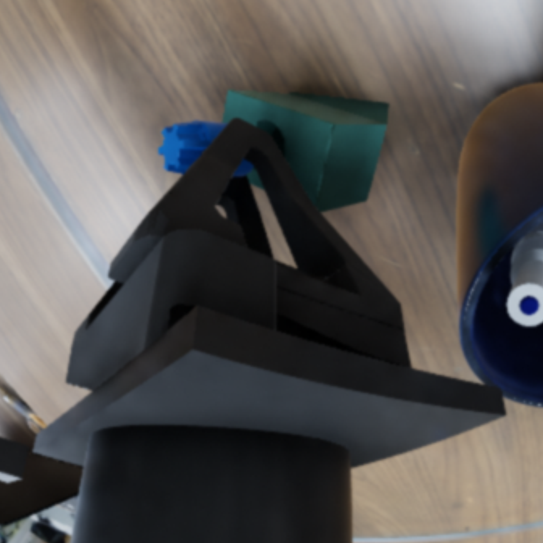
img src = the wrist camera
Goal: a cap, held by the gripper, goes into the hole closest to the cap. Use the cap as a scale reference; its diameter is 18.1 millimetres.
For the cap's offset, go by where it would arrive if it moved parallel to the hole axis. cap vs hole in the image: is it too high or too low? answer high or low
low
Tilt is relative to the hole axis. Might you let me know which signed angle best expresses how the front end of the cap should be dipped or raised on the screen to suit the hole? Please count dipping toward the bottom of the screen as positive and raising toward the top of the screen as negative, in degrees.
-5°
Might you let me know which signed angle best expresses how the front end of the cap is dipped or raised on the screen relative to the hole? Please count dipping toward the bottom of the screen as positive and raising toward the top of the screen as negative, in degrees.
+5°
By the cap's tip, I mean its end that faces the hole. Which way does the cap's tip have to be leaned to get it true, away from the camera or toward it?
Away
